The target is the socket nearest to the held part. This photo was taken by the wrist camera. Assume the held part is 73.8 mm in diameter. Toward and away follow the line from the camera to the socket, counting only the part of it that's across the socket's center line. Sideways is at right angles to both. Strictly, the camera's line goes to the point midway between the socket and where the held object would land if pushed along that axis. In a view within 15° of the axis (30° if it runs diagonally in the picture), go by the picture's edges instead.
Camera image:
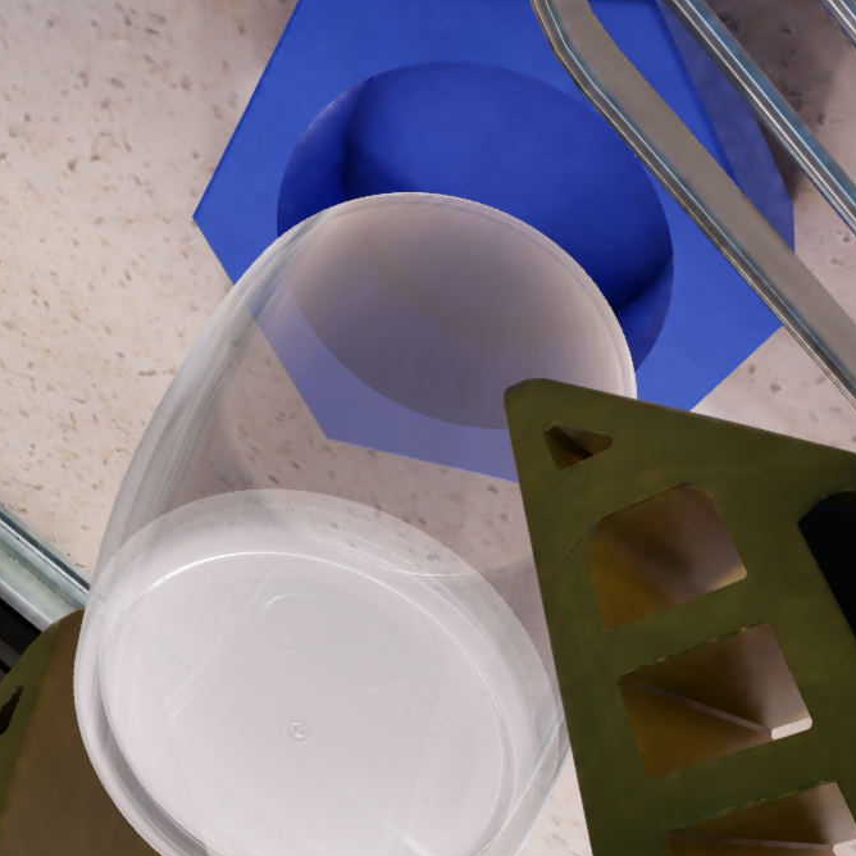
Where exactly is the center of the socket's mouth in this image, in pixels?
[459, 260]
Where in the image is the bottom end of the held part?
[416, 397]
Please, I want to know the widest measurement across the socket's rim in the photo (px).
410
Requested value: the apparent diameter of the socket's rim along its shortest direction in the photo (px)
351
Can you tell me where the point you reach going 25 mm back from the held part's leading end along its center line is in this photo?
[391, 466]
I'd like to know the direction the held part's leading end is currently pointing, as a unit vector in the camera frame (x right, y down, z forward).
[0.23, -0.27, 0.94]
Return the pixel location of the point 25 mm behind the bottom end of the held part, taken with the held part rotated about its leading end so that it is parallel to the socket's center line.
[365, 488]
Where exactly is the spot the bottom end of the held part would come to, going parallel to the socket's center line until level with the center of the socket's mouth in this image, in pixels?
[454, 330]
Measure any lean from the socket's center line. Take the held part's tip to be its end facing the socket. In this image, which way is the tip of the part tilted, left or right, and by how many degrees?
Left, 4 degrees
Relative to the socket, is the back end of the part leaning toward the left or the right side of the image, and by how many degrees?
Toward the right side, 4 degrees
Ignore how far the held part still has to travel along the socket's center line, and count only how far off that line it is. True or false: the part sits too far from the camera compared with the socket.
True
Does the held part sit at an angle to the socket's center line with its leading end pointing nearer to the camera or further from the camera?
Further
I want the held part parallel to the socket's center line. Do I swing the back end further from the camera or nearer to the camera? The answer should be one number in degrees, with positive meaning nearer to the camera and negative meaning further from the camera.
-14
